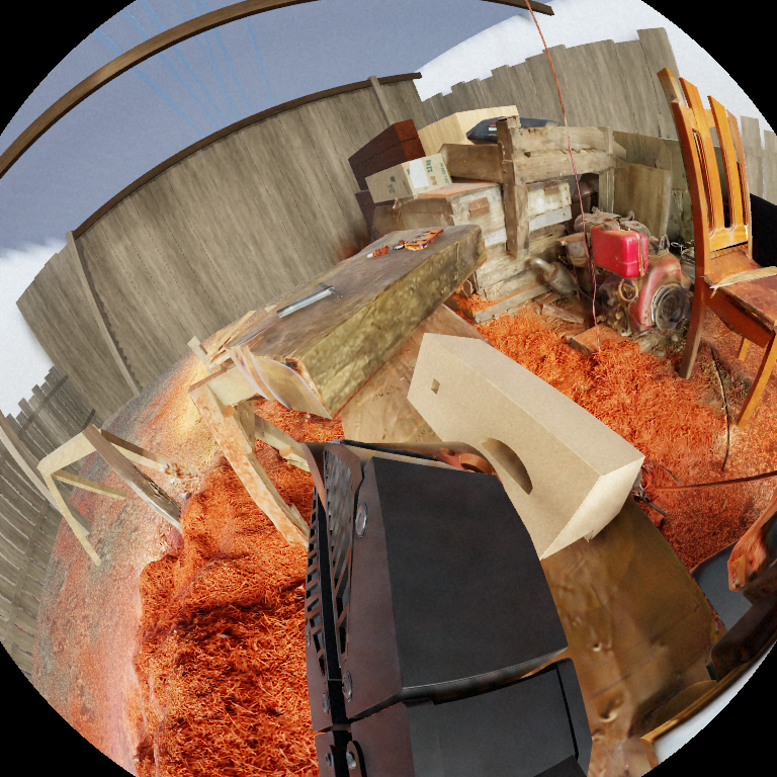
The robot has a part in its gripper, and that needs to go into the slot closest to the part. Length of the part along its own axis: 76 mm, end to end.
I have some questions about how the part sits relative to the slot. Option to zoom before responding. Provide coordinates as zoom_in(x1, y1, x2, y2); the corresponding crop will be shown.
zoom_in(270, 330, 600, 660)
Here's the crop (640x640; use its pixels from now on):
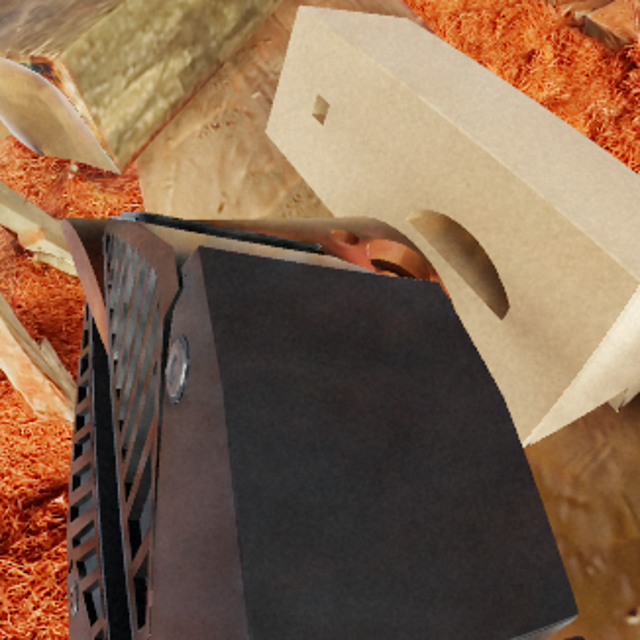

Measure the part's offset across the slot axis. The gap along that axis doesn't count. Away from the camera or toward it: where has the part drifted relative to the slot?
Away from it

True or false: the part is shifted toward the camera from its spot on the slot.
False

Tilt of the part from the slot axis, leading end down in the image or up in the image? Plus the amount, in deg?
Down, 2°

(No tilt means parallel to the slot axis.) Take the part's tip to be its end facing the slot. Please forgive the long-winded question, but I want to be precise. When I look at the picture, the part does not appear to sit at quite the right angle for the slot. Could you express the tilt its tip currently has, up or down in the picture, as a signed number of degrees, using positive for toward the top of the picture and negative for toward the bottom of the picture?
-2°

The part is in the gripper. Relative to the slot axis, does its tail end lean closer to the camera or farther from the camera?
Closer

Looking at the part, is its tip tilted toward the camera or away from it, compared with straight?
away
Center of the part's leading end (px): (410, 255)
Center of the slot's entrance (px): (460, 249)
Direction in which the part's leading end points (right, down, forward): [0.84, 0.09, 0.54]
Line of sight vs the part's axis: 40°
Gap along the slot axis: 10.8 mm
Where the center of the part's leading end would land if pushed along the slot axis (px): (444, 250)
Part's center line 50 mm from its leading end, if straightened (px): (205, 283)
